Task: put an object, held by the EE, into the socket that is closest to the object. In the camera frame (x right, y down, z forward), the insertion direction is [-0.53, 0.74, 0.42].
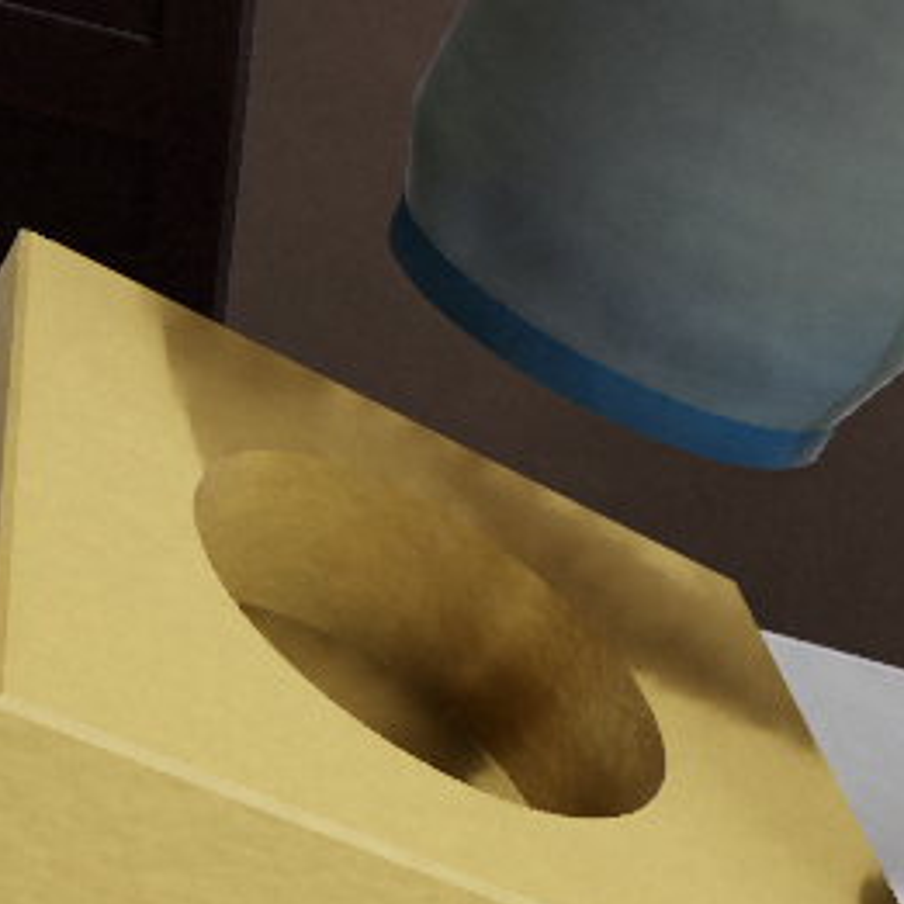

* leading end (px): [609, 330]
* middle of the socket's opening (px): [438, 623]
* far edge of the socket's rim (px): [493, 542]
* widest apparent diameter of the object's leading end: 487 px
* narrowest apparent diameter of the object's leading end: 144 px
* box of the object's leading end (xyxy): [388, 206, 822, 469]
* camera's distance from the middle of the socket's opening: 14.6 cm
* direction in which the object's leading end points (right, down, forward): [-0.42, 0.77, 0.47]
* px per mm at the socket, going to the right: 13.4
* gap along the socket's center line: 24.8 mm
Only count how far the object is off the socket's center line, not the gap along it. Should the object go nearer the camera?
Yes
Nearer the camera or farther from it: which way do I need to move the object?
Nearer the camera.
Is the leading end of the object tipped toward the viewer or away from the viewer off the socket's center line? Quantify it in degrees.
3° away
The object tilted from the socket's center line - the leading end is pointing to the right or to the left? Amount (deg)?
6° right
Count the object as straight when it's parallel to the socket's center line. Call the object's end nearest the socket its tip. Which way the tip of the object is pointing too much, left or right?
It points too much to the right.
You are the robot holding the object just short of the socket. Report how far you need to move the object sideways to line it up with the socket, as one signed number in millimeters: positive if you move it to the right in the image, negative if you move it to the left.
+2.0 mm
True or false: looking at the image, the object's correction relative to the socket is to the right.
True
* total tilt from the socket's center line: 7°
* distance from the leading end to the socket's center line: 3.7 mm
